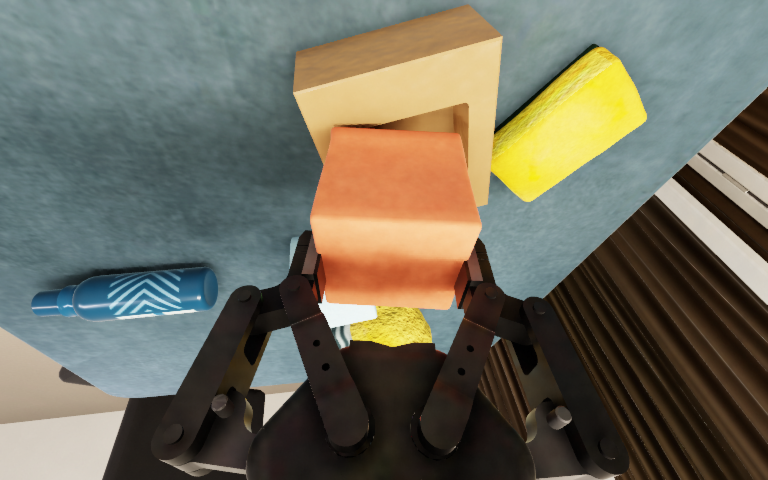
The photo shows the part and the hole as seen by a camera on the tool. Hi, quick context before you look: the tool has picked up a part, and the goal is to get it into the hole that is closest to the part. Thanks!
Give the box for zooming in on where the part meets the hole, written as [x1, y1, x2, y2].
[200, 0, 520, 320]
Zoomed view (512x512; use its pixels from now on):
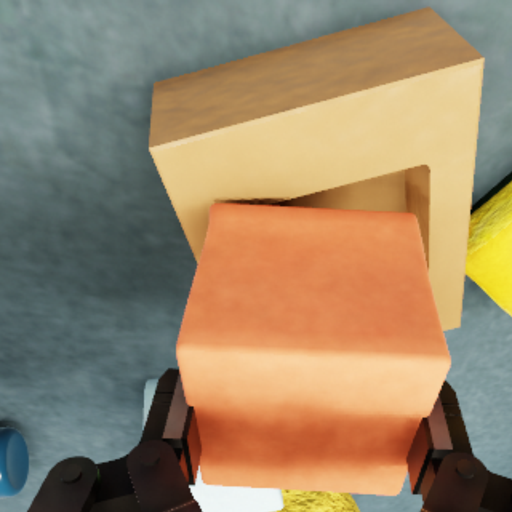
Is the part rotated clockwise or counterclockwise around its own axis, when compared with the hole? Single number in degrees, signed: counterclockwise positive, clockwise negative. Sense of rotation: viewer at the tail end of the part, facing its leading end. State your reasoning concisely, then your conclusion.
Across its leading end, its midline runs from (218, 282) to (396, 291)
Matched to the hole, that would run from (222, 298) to (398, 274)
So it's rolled about 13° clockwise
=> -13
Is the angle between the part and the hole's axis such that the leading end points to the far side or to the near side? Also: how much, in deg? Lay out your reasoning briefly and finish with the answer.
If it were straight, the part would be seen about 41° from end-on
It's seen about 39° from end-on
Its tail end leans 41 - 39 = 2° to the near side, so its leading end points to the far side
=> 2° to the far side
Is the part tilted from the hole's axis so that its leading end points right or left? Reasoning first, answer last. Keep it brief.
Leading end at (307, 286)
50 mm back along its center line: (306, 385)
If it were straight, that would be at (332, 384)
The difference has a component of 24.7 px left
At about 3.06 px/mm, that's 24.7 / 3.06 = 8.1 mm
Its tail end leans asin(8.1 / 50) = 9° that way, so its leading end points right
=> right
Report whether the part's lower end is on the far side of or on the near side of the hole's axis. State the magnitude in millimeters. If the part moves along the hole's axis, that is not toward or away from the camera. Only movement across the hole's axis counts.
3.9 mm to the near side
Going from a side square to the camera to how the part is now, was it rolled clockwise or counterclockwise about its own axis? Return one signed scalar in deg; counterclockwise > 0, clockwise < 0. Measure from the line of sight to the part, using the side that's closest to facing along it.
-3
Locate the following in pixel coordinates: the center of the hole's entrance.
(338, 272)
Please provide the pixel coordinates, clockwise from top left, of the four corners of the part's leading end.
(210, 200), (416, 210), (381, 352), (223, 345)
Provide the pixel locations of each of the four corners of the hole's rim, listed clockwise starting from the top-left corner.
(222, 216), (431, 162), (428, 315), (269, 353)
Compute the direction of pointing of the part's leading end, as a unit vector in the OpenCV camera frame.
[0.02, -0.76, 0.65]
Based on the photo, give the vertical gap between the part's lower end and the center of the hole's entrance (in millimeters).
7.5
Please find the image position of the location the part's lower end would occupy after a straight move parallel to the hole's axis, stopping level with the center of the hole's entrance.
(304, 275)
